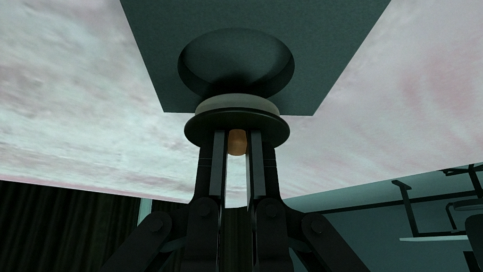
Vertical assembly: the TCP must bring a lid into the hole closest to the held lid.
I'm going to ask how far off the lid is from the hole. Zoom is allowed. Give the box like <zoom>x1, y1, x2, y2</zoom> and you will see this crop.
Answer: <zoom>110, 0, 330, 220</zoom>
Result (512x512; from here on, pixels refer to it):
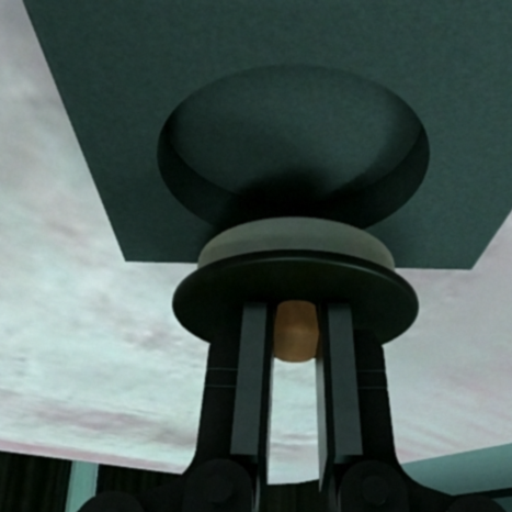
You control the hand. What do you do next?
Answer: Shift the lid 22.0 mm closer to the camera. Then slide it straight in.
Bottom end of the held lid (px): (296, 269)
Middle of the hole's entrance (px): (293, 171)
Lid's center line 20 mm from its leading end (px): (295, 343)
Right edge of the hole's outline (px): (427, 170)
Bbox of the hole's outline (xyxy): [157, 64, 429, 241]
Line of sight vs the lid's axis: 62°
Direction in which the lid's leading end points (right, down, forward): [0.00, -0.92, 0.40]
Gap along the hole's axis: 13.2 mm
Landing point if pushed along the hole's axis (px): (295, 224)
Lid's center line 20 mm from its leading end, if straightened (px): (297, 342)
